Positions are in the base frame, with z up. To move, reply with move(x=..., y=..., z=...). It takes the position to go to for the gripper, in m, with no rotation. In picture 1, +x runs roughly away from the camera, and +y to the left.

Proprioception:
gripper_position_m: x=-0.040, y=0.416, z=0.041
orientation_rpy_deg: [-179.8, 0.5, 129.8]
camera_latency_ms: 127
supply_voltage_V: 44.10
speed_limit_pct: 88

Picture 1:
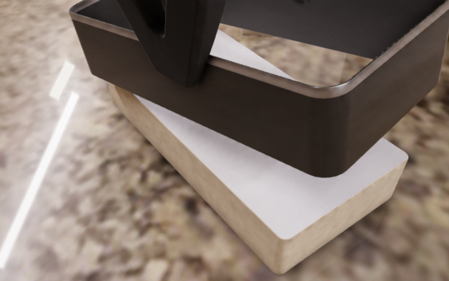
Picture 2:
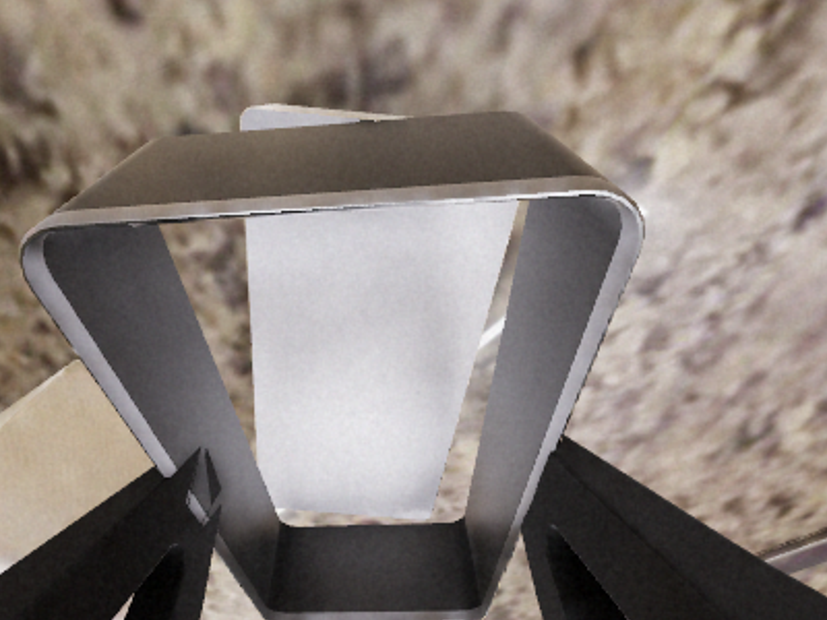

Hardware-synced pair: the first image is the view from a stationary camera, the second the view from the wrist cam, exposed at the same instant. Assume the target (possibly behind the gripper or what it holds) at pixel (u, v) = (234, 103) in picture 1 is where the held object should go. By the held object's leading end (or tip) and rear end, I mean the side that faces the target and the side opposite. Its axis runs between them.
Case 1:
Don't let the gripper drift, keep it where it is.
move(x=-0.040, y=0.416, z=0.041)
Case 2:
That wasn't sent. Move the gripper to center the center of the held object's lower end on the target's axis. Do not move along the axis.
move(x=-0.040, y=0.416, z=0.041)
